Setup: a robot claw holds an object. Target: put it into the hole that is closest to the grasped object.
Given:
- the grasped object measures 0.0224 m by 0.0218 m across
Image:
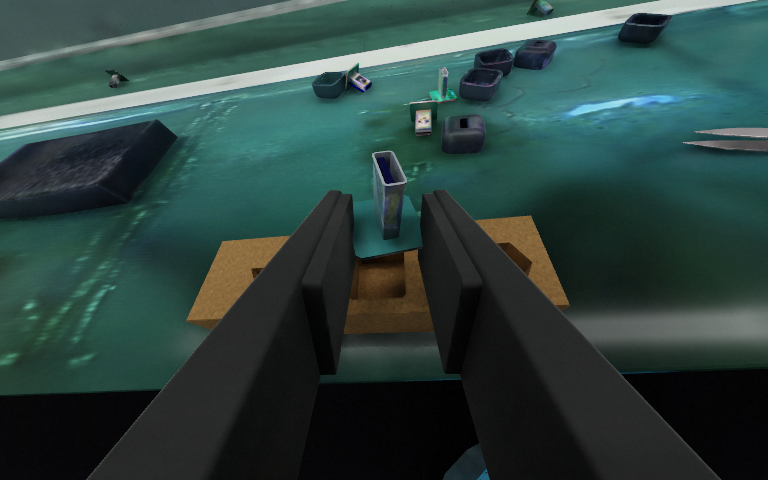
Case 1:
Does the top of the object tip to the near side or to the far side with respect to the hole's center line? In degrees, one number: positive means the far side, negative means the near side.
1

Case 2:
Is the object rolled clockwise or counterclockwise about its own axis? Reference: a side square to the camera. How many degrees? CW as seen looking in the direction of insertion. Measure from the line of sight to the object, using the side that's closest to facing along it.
16 degrees counterclockwise

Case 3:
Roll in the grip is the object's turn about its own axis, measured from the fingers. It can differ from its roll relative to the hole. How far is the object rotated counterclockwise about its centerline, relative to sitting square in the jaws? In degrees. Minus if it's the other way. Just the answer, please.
14

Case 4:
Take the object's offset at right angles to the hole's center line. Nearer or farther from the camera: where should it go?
farther

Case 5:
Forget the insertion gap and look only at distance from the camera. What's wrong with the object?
Too close to the camera.

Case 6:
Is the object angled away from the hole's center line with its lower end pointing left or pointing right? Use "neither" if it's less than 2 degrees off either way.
Left

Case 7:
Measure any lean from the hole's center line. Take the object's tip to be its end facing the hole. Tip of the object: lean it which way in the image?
Right

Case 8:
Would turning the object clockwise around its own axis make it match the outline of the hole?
Yes

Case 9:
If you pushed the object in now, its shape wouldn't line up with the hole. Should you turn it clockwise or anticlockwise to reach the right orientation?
Turn it clockwise.
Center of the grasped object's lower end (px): (384,228)
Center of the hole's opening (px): (377,271)
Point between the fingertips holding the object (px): (387,227)
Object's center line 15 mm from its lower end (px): (386,191)
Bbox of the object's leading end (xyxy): [345, 199, 429, 264]
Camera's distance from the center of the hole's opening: 10.4 cm
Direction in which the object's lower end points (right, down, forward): [-0.02, 0.61, 0.79]
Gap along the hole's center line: 30.3 mm
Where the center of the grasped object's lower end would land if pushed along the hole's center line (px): (394,271)
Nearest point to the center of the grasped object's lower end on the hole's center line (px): (361,229)
